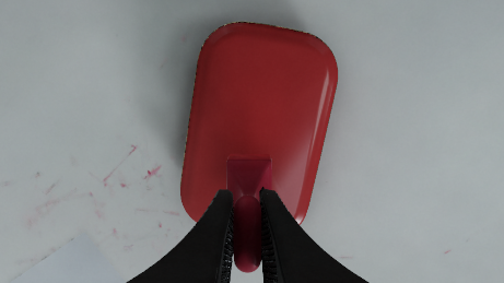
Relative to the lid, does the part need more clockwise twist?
Yes.

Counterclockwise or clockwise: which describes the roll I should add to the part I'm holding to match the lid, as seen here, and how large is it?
Clockwise, 10°.

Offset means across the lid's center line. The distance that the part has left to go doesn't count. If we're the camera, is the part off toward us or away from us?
away from us

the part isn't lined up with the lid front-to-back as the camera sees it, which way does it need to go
forward, toward the camera

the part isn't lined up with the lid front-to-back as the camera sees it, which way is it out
back, away from the camera

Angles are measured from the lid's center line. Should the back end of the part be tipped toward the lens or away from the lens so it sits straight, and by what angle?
Away from the lens, 5°

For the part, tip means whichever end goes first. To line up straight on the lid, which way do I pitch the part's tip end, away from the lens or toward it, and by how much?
Toward the lens, 5°
